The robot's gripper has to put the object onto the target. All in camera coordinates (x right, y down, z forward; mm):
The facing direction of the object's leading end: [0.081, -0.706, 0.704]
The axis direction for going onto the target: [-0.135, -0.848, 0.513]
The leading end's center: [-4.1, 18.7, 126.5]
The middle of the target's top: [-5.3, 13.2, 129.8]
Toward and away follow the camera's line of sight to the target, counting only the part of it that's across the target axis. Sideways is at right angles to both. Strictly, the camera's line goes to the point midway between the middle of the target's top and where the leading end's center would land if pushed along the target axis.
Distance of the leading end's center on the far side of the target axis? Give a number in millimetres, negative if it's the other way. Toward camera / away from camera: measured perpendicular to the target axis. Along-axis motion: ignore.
0

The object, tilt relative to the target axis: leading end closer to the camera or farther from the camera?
farther

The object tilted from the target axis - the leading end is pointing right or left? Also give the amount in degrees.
right, 11.9°
